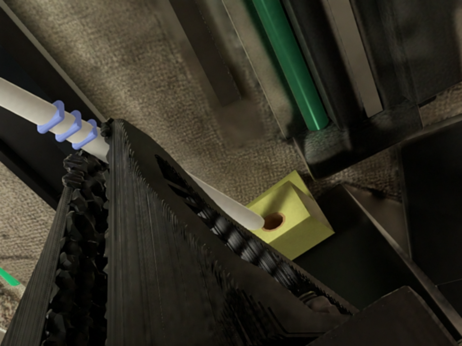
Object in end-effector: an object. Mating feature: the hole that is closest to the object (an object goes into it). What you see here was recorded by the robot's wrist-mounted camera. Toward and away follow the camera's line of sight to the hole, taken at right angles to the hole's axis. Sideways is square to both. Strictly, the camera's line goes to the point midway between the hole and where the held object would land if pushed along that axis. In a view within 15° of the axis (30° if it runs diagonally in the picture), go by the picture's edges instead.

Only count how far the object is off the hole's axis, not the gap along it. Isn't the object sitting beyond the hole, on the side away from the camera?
Yes

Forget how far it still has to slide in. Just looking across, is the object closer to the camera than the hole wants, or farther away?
farther away

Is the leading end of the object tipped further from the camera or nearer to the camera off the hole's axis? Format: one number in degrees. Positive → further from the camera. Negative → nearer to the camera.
-1

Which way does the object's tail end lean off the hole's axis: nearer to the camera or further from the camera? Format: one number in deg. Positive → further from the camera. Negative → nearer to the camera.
1
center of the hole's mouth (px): (272, 222)
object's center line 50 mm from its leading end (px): (204, 197)
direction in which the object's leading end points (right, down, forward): [0.48, 0.33, 0.81]
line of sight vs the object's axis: 28°
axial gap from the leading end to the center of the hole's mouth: 2.6 mm
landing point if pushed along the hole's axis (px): (262, 226)
